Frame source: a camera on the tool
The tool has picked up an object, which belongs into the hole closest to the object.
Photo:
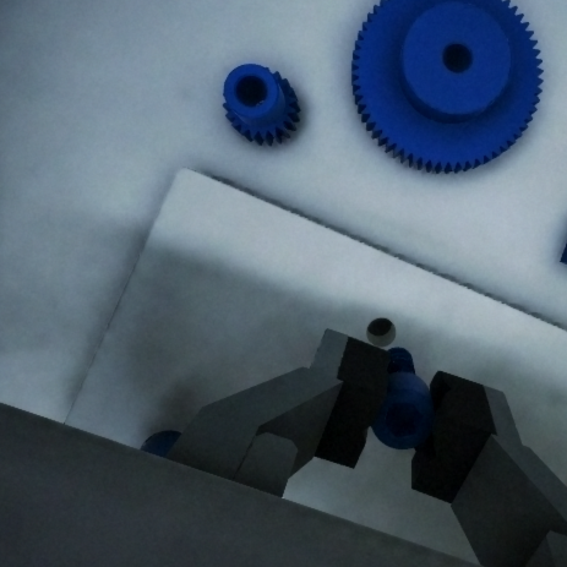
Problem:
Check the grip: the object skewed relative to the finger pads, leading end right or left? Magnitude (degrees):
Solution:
left, 1 deg
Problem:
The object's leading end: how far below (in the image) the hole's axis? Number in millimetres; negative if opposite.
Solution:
3
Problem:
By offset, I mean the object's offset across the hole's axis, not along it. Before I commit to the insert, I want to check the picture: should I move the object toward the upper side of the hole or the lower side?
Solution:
Move it toward the upper side in the picture.
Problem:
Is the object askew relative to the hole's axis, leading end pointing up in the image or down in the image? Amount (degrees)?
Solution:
up, 6 deg
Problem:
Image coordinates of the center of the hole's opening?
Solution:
[381, 332]
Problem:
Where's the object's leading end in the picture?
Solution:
[396, 361]
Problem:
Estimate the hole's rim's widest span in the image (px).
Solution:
29 px
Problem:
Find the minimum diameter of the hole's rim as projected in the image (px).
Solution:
28 px
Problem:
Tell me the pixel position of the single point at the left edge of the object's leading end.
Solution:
[381, 361]
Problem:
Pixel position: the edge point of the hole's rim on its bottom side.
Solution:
[381, 346]
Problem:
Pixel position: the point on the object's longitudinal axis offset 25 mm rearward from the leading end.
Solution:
[402, 412]
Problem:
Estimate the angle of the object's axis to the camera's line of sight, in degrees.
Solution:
23 deg
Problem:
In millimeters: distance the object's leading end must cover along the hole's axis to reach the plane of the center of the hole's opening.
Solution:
Can't tell exactly when looking along the axis: probably 10 to 24 mm. A side view would settle it.
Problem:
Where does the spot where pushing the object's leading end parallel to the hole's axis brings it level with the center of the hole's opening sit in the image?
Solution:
[390, 342]
